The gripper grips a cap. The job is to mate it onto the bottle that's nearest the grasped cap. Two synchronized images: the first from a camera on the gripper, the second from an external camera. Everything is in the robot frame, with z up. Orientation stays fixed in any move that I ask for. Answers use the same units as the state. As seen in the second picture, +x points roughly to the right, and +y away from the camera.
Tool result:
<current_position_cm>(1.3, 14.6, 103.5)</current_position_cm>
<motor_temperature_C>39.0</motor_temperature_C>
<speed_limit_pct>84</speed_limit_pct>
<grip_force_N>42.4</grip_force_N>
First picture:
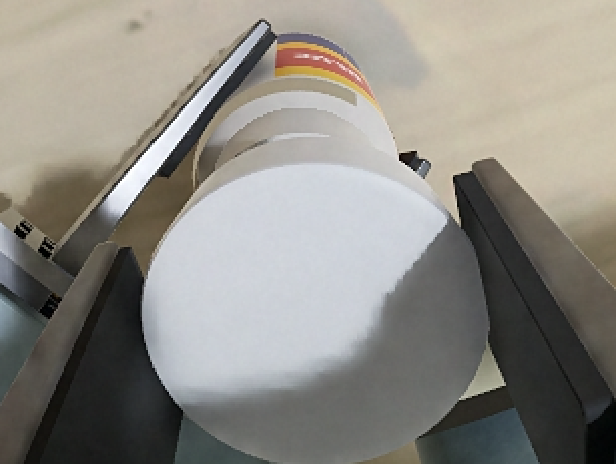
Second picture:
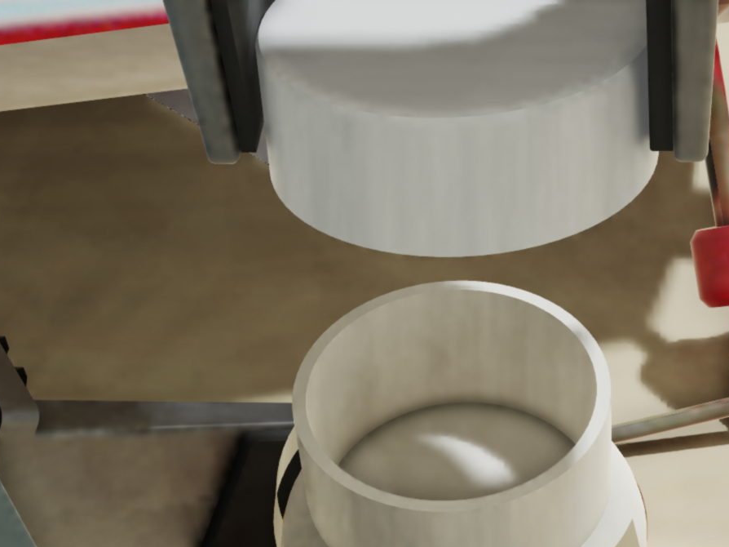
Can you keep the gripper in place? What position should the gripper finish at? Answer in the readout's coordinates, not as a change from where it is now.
(1.3, 14.6, 103.5)
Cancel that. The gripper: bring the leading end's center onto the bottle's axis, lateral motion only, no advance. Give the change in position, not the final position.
(-0.4, -0.8, 0.0)
